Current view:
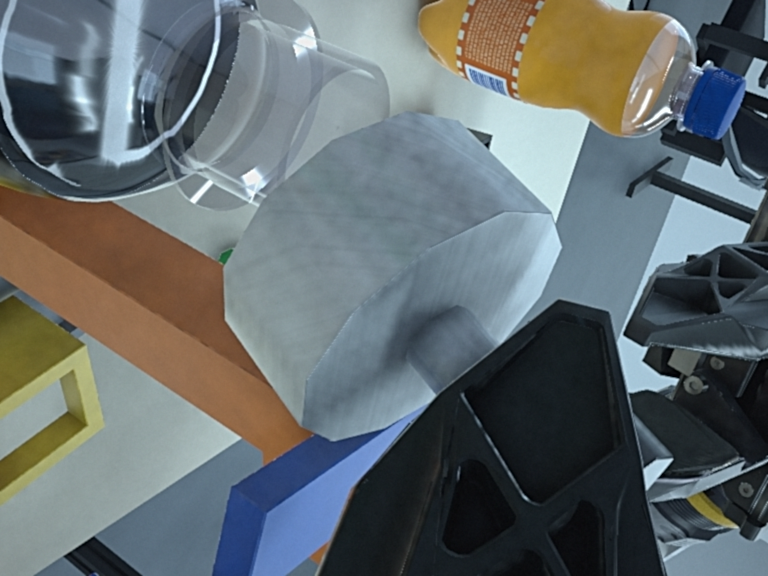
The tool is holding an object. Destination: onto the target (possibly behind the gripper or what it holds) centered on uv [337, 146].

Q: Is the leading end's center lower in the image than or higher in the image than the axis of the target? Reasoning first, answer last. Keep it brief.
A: Leading end at (353, 234), target at (337, 146)
Gap along the axis ≈ 10.4 mm
Pushed straight on, it lands at (292, 203)
Its miss has a component of 70.8 px toward the bottom of the picture
Scale that way ≈ 7.39 px/mm
Offset = 70.8 / 7.39 = 9.6 mm
Final answer: lower
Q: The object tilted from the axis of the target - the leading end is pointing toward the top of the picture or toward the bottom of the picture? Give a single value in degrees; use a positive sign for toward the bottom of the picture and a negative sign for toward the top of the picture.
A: -19
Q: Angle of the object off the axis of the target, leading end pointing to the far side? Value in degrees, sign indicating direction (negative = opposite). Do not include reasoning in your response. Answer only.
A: 6
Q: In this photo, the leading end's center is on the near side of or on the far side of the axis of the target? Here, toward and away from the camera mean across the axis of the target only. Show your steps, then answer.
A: Leading end at (353, 234), target at (337, 146)
Gap along the axis ≈ 10.4 mm
Pushed straight on, it lands at (292, 203)
Its miss has a component of 16.3 px to the near side
Scale that way ≈ 3.88 px/mm
Offset = 16.3 / 3.88 = 4.2 mm
Final answer: near side
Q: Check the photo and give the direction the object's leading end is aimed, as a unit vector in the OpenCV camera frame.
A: [-0.58, -0.69, 0.44]
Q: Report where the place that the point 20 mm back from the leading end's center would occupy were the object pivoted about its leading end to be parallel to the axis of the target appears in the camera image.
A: (485, 301)
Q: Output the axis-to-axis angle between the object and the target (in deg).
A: 20°
